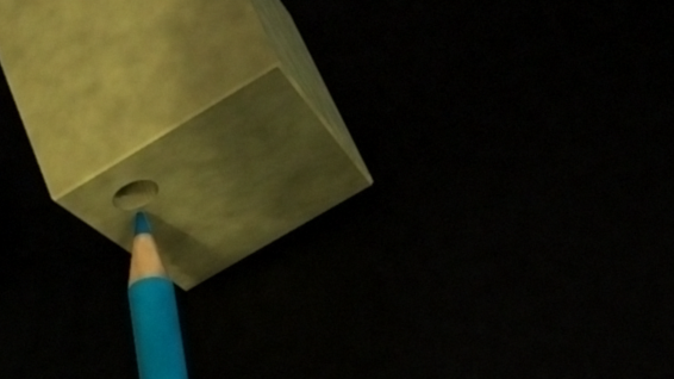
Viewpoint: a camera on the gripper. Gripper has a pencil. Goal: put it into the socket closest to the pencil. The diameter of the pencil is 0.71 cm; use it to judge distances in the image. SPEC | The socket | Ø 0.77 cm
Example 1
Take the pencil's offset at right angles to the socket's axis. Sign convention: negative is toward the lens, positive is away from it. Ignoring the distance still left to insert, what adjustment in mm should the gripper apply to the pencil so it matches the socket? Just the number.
-4

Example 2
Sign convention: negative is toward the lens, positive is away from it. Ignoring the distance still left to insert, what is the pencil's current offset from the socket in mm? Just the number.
4

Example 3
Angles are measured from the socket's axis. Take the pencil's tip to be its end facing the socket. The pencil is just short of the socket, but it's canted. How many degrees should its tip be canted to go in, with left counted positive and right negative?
+11.5°

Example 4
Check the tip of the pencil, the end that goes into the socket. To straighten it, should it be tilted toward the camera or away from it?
Toward the camera

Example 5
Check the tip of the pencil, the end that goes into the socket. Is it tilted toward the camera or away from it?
Away from it
